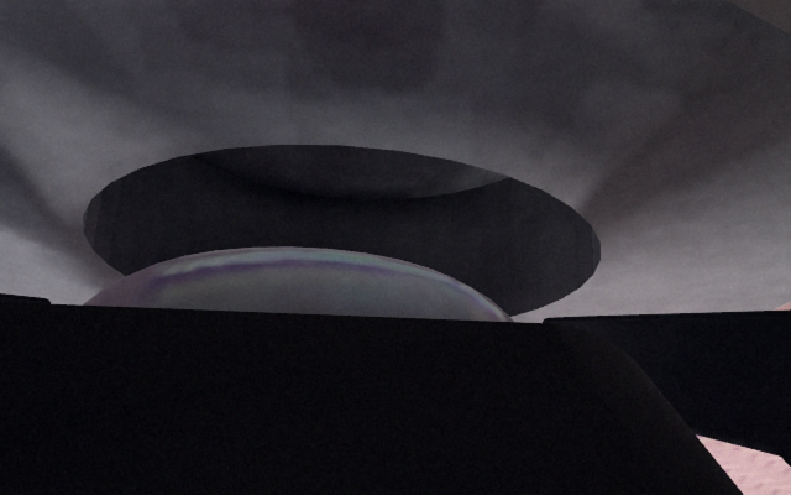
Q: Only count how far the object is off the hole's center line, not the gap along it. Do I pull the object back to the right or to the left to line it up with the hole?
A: right
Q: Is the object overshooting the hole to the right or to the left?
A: left
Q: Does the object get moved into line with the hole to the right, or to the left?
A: right
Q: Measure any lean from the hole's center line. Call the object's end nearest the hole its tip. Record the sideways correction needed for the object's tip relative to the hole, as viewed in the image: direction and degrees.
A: Right, 2°
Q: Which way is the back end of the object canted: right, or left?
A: It's canted right.
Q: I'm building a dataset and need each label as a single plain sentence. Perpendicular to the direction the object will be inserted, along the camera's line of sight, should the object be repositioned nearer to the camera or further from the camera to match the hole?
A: It should be repositioned nearer to the camera.
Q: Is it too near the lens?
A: No
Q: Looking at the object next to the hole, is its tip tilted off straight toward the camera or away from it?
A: Its tip is tilted off away from the camera.
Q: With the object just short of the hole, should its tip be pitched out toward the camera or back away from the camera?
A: Out toward the camera
